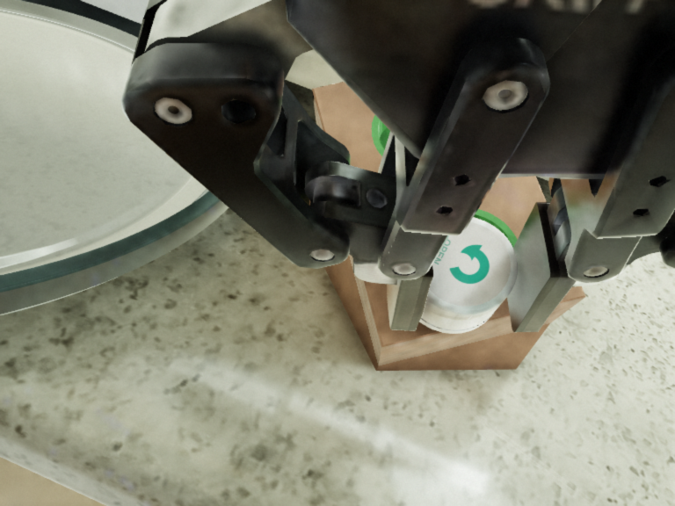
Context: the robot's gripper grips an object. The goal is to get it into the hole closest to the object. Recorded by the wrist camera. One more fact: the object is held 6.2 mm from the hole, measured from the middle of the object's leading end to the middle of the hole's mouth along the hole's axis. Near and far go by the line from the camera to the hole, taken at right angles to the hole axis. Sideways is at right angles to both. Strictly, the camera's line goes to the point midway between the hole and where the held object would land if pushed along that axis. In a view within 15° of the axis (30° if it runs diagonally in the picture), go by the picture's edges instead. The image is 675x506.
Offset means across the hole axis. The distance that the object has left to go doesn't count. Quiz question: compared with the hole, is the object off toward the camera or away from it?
Toward it

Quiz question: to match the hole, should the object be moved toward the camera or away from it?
Away from it

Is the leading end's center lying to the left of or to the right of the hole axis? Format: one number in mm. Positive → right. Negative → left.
0

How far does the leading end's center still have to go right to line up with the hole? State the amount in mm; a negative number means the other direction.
0

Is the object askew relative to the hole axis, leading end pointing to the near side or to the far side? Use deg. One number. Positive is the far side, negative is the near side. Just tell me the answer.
-1
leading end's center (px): (449, 286)
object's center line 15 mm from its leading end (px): (458, 271)
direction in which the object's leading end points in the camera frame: [0.02, 0.36, 0.93]
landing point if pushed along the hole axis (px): (447, 292)
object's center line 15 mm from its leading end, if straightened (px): (457, 271)
